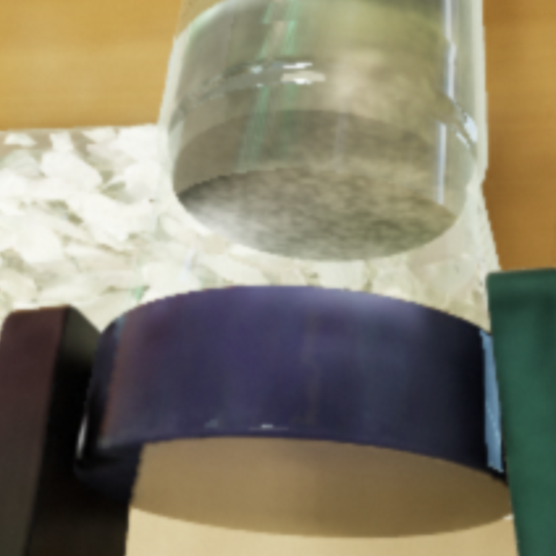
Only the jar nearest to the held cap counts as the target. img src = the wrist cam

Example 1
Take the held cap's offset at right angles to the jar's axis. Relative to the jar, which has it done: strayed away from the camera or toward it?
toward

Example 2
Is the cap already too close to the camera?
Yes
